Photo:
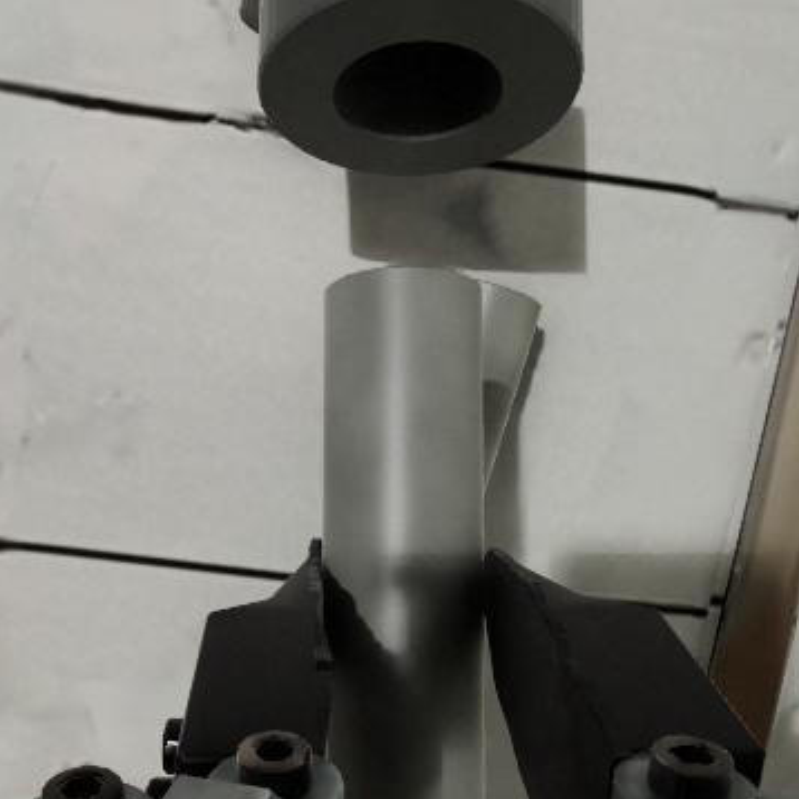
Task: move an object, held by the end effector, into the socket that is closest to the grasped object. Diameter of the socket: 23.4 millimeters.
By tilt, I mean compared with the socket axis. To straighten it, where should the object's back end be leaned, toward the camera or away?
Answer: It should be leaned toward the camera.
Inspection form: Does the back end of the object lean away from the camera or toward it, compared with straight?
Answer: The back end leans 4° away from the camera.
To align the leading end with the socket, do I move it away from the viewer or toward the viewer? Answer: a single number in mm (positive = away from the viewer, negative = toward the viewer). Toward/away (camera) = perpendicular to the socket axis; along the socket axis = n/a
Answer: -2
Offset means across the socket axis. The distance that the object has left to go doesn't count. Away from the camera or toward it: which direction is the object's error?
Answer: Away from the camera.
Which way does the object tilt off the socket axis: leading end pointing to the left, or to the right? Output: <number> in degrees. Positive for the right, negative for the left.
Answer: -1
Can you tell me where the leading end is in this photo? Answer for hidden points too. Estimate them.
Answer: [402, 292]
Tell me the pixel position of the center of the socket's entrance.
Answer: [416, 95]
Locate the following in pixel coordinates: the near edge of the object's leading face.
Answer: [402, 264]
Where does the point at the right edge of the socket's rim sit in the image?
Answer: [502, 92]
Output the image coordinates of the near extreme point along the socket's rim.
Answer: [418, 40]
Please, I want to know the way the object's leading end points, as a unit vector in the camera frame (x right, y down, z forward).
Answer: [0.01, -1.00, 0.07]
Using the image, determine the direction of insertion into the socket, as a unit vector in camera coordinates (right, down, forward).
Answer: [0.03, -0.99, 0.14]
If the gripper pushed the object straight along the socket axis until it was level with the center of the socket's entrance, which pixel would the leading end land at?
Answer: [404, 104]
